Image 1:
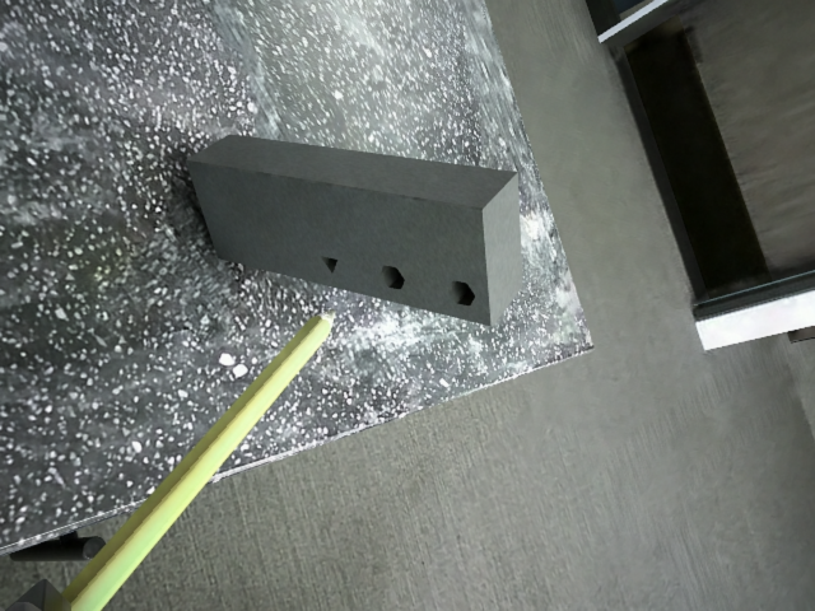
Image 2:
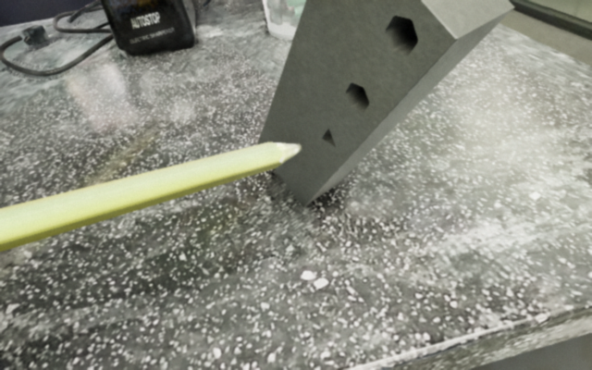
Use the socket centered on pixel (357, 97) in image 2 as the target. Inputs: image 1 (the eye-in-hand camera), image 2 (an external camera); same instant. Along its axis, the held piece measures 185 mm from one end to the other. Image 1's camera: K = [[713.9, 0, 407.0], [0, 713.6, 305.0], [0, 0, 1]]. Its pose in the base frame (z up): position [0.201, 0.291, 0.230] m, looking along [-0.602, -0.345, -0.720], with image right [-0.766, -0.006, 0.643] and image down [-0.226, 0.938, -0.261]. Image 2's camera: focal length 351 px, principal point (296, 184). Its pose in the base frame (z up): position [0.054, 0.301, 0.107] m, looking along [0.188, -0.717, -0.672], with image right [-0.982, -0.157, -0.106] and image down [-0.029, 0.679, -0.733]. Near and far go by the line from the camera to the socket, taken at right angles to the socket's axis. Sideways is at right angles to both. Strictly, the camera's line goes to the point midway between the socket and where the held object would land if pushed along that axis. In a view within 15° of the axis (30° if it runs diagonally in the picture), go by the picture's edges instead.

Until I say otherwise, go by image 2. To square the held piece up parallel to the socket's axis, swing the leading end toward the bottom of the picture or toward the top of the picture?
up

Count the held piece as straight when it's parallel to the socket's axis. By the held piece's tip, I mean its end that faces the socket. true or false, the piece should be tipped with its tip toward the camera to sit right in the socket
true

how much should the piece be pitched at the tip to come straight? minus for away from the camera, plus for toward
+10°

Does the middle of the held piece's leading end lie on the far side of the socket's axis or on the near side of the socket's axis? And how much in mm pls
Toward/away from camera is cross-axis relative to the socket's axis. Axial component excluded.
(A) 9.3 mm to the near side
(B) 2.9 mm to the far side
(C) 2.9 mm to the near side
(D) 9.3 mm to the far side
D
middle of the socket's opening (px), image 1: (392, 277)
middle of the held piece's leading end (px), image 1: (332, 311)
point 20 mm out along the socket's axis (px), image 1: (360, 309)
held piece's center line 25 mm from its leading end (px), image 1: (300, 349)
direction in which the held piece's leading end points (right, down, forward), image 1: [0.32, -0.46, 0.83]
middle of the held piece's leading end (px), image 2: (300, 147)
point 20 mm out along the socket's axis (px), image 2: (311, 123)
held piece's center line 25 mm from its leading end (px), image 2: (233, 165)
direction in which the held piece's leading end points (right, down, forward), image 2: [0.77, -0.27, 0.58]
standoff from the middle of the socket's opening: 22.3 mm
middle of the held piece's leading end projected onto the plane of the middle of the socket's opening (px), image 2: (348, 119)
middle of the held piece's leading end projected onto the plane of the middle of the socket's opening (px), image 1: (369, 276)
